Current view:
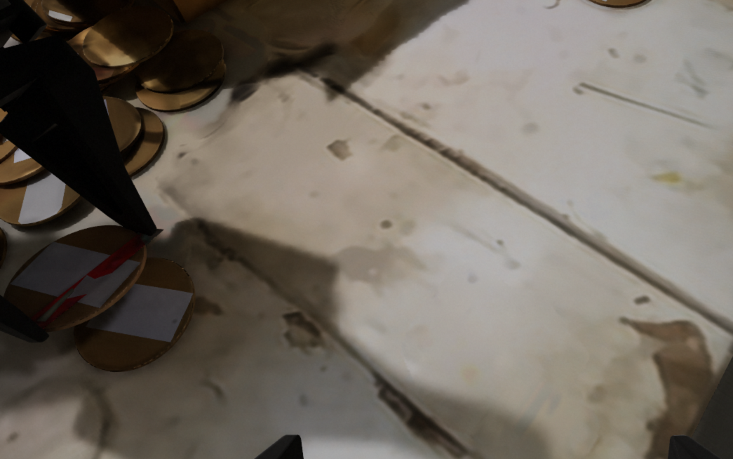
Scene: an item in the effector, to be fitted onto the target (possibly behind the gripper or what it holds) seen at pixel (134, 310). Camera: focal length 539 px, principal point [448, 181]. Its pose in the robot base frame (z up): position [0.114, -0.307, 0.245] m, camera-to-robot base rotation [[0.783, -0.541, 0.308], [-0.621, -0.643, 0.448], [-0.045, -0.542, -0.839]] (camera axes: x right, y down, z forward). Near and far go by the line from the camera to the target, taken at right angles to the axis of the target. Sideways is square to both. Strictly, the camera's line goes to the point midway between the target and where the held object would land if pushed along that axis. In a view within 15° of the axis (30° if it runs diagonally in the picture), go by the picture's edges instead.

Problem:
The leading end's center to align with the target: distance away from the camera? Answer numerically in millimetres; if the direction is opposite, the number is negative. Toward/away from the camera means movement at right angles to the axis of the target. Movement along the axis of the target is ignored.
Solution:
-9.8

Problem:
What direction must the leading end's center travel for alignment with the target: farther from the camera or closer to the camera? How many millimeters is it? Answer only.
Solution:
Closer, 9.8 mm

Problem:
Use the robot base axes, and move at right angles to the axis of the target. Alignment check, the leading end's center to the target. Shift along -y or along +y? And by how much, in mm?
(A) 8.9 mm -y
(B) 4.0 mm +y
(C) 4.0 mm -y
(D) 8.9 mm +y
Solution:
A

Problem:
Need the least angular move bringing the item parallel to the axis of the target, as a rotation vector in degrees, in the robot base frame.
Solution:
[12, -8, 0]

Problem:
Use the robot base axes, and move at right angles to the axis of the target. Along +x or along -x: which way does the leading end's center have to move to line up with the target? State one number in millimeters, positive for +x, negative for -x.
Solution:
3.9

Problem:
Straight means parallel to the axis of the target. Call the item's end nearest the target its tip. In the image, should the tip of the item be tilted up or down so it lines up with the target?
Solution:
up

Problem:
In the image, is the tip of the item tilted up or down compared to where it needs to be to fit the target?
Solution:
down

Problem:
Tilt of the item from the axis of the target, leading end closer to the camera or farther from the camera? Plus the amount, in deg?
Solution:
Closer, 8.0°

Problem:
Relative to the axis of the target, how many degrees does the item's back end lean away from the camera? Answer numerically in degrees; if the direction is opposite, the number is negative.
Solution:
8.0
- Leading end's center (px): [78, 275]
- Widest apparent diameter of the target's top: 135 px
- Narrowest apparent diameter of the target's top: 95 px
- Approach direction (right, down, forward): [0.04, 0.54, 0.84]
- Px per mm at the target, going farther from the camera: 1.8
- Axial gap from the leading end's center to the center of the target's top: 32.0 mm
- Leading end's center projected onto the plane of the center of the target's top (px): [119, 301]
